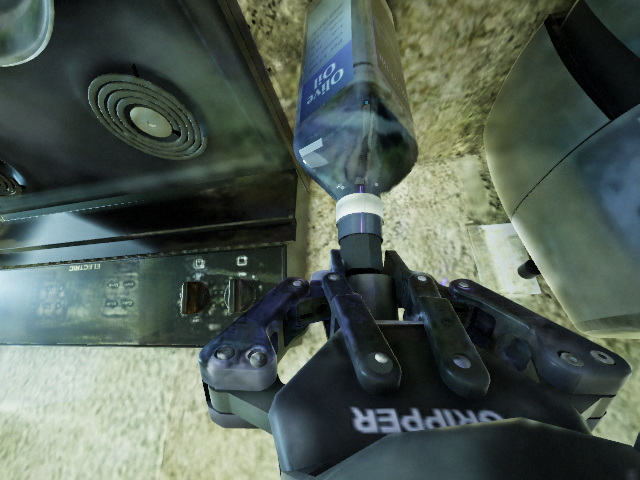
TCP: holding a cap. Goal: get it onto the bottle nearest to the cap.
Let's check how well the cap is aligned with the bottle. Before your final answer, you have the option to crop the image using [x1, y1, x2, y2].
[310, 240, 410, 340]
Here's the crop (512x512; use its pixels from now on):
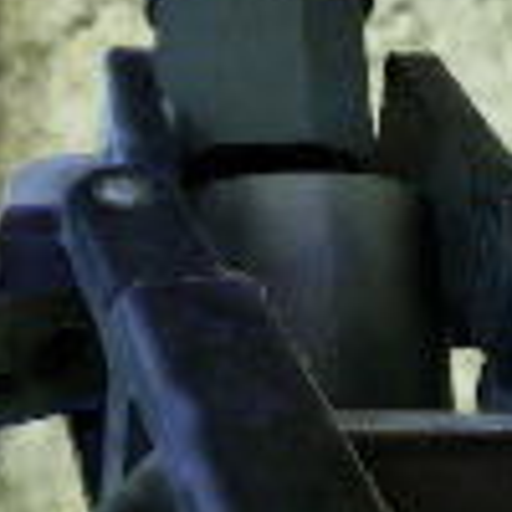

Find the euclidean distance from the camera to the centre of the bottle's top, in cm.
15.4 cm

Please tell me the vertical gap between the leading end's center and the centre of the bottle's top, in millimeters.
3.5 mm

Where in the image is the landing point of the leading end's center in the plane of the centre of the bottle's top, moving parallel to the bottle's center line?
(294, 182)

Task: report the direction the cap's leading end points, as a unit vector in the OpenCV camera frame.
[0.02, -0.91, 0.42]

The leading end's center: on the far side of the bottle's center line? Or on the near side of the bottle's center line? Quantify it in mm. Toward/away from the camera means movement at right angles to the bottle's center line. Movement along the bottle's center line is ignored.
Far side, 3.4 mm

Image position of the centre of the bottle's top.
(266, 175)

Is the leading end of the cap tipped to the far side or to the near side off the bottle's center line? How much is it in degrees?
0°

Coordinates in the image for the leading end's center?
(295, 210)

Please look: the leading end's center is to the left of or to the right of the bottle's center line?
Right
